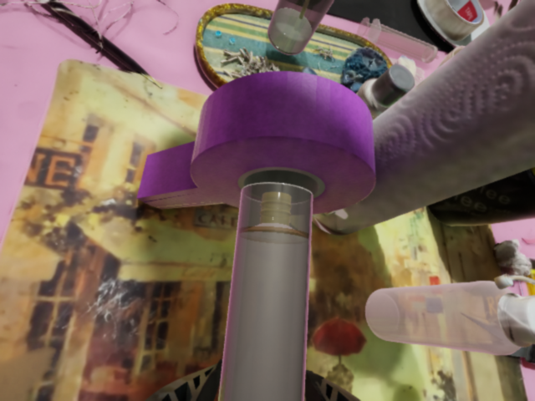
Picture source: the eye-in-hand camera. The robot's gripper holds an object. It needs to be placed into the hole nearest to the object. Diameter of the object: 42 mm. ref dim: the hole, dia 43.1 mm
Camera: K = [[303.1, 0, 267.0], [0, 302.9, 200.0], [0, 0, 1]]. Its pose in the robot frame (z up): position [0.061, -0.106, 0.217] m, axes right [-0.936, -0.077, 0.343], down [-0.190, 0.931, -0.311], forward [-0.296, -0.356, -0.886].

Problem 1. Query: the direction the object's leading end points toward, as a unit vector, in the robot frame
[0.03, -1.00, 0.08]
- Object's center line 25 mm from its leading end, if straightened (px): x=274, y=235
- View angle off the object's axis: 73°
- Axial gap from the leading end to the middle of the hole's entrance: 2.7 mm
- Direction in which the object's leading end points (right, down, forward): [0.08, -0.96, 0.27]
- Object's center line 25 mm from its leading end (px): x=273, y=236
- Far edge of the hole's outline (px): x=279, y=200

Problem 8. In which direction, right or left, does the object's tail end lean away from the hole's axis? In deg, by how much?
0°

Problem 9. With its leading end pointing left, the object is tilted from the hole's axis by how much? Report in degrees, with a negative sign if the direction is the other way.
0

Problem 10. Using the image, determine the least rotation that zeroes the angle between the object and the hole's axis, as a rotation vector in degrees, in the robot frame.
[5, 0, -1]

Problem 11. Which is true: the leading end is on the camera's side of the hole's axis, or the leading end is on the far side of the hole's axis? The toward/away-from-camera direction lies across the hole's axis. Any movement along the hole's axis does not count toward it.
Far side

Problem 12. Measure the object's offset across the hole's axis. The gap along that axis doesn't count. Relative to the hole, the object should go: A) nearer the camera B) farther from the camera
A
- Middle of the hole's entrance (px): x=281, y=187

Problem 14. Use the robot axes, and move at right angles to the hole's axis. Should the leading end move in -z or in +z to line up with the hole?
+z
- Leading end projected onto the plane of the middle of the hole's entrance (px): x=277, y=190
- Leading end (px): x=276, y=194

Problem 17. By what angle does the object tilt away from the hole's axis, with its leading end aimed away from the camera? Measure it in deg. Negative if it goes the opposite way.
-5

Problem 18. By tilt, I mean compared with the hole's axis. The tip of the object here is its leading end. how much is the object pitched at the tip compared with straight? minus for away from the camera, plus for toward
+5°

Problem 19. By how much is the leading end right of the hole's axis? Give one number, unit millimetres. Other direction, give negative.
-2.1

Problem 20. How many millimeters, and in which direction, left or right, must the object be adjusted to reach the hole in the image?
2.1 mm, right
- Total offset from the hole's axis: 5.5 mm
